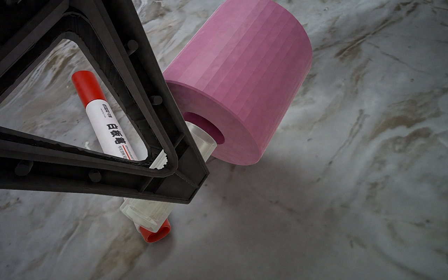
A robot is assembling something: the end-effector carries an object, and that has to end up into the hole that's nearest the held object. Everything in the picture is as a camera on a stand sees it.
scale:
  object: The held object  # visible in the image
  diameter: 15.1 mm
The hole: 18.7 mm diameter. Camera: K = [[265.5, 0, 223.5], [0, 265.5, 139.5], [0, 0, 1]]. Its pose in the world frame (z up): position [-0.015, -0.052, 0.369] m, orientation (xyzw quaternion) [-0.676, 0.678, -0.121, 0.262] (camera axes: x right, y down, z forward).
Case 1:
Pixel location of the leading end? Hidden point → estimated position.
(200, 133)

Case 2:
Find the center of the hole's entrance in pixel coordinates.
(203, 128)

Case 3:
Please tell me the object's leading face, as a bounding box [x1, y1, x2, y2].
[183, 120, 217, 146]

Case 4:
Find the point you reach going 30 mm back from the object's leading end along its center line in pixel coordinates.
(149, 203)

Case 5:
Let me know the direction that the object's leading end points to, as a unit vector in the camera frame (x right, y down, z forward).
[0.55, -0.80, 0.25]

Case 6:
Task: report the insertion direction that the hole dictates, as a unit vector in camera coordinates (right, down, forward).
[0.50, -0.78, 0.37]

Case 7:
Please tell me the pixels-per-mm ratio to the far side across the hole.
1.0

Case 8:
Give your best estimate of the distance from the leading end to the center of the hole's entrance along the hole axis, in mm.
2.3 mm

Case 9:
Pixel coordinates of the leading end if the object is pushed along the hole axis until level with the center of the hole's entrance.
(203, 128)

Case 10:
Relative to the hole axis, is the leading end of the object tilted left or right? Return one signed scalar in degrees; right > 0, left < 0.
1

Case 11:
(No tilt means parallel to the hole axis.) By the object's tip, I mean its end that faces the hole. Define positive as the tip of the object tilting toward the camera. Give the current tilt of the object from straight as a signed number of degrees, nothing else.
7

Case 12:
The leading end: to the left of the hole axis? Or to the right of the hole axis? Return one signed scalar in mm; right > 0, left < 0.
0.2

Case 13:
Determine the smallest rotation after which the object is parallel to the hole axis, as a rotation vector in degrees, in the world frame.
[3, 5, 5]

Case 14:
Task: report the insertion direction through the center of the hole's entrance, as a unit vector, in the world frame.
[0.89, -0.46, 0.00]
